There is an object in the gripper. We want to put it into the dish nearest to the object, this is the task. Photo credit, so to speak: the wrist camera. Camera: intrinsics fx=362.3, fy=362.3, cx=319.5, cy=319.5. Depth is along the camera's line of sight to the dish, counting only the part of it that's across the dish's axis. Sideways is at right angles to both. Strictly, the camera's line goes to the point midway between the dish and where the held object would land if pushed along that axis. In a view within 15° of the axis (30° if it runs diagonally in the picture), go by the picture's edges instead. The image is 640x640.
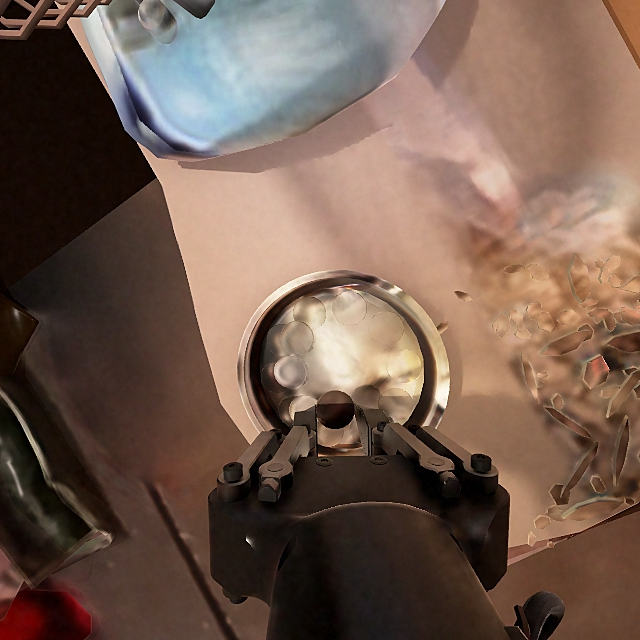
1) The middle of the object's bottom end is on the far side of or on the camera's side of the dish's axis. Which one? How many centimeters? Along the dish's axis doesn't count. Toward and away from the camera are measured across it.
1.07 cm to the far side
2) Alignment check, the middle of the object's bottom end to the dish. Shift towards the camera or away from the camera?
towards
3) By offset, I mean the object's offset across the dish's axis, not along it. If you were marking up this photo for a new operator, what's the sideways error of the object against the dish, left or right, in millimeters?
Right, 6.8 mm
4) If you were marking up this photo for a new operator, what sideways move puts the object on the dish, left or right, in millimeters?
Left, 6.8 mm
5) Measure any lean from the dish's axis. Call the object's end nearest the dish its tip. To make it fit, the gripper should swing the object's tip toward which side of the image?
Right
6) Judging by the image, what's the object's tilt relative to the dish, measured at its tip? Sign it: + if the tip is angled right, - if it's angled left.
-10°
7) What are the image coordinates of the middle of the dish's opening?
(337, 377)
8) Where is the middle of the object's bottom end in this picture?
(335, 409)
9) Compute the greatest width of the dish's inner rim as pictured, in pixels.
200
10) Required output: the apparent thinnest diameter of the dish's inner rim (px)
189
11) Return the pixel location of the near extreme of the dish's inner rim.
(377, 285)
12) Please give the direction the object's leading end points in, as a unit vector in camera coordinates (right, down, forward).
[-0.02, -0.10, 0.99]
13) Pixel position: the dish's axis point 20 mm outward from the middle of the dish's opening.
(333, 386)
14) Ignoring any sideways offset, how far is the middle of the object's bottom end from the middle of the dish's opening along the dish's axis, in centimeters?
2.63 cm
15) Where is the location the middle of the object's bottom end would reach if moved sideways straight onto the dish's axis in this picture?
(331, 389)
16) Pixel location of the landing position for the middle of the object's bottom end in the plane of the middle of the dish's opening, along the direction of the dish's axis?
(340, 395)
